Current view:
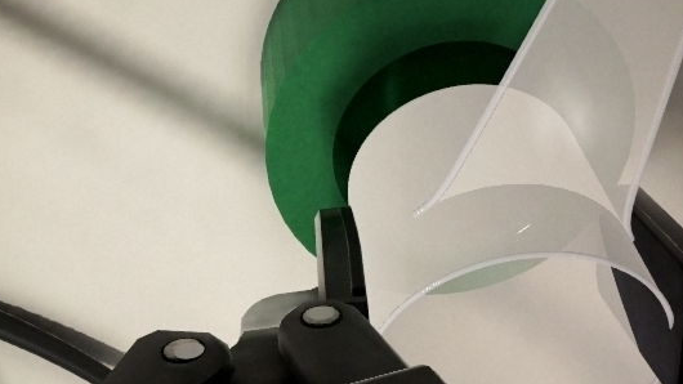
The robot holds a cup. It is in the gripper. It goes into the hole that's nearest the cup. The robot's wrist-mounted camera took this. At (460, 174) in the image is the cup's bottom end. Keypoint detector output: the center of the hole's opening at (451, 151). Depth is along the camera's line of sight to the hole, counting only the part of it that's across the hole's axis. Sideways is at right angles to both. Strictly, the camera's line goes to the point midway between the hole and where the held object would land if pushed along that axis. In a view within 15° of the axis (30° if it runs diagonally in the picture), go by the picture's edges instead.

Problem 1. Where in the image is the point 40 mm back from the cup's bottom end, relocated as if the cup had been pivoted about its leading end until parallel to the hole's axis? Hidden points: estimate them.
(512, 307)
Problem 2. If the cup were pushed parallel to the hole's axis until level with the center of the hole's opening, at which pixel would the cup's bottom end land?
(454, 160)
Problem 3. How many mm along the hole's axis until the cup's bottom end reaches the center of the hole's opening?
5.2 mm
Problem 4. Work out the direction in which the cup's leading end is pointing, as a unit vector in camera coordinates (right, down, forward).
[-0.05, -0.63, 0.77]
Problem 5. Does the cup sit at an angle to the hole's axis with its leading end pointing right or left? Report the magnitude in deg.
Right, 3 deg
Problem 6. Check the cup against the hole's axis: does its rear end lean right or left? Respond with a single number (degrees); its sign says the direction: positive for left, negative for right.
3
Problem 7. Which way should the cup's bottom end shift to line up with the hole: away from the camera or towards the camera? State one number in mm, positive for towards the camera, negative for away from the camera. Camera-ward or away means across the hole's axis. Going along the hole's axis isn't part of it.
2.3
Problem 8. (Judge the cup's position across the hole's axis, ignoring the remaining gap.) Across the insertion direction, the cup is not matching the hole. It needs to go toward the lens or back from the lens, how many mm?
Toward the lens, 2.3 mm.
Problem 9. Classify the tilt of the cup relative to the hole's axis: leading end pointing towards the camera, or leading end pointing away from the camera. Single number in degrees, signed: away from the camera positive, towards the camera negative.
-6
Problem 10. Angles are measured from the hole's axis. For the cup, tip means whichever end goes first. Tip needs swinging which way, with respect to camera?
Away from the camera.
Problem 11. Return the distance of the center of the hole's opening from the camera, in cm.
18.5 cm
